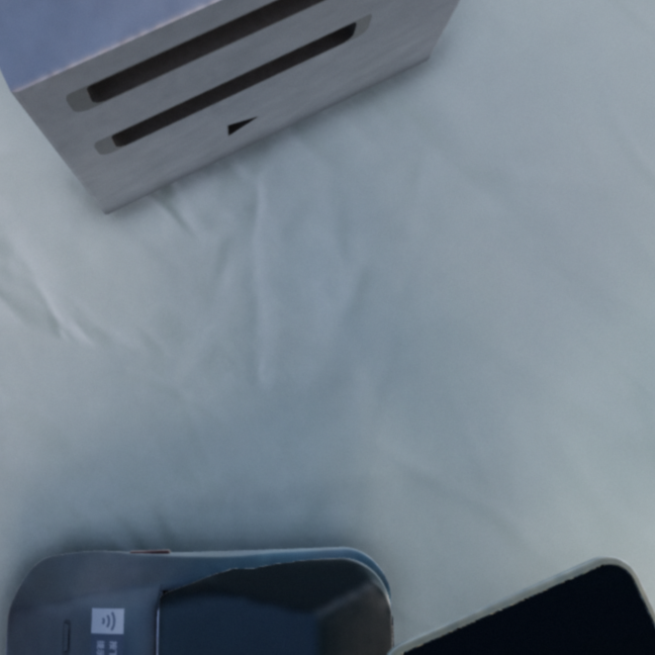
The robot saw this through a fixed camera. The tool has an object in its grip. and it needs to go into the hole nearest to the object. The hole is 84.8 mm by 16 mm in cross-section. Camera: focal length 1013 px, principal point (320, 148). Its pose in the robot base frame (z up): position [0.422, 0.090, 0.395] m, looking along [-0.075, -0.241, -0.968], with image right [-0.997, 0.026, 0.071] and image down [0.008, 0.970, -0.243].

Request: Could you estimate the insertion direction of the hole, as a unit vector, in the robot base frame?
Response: [0.44, -0.90, 0.00]

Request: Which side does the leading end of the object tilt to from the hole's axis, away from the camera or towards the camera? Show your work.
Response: Leading end at (498, 599)
10 mm back along its center line: (513, 636)
If it were straight, that would be at (515, 633)
The difference has a component of 1.9 px towards the camera
At about 1.13 px/mm, that's 1.9 / 1.13 = 1.7 mm
Its tail end leans asin(1.7 / 10) = 10° that way, so its leading end points away from the camera
=> Away

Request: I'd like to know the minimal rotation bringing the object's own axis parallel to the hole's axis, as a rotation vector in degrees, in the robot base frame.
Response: [-8, -4, 6]

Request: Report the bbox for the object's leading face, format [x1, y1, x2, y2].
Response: [383, 551, 613, 651]

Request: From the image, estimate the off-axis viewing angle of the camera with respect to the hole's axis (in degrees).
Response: 74 degrees

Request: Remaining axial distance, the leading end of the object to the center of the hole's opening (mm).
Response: 170.6 mm

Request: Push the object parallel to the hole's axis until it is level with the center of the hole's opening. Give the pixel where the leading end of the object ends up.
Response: (233, 88)
